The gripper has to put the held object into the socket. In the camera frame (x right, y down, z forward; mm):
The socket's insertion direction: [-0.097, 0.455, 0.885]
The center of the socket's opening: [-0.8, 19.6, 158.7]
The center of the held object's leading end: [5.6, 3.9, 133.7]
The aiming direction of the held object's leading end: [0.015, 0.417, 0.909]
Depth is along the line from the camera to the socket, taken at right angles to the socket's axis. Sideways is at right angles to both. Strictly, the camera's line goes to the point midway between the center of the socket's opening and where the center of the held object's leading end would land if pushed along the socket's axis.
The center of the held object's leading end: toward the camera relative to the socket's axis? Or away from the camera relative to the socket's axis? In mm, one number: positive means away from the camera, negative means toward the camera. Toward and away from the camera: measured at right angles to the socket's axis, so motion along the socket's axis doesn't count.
3.3
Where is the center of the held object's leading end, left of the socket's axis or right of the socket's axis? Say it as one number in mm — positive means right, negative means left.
2.7
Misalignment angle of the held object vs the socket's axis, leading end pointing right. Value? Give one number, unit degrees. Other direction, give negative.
5
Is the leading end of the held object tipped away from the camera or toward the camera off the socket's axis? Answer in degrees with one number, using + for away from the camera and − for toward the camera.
4
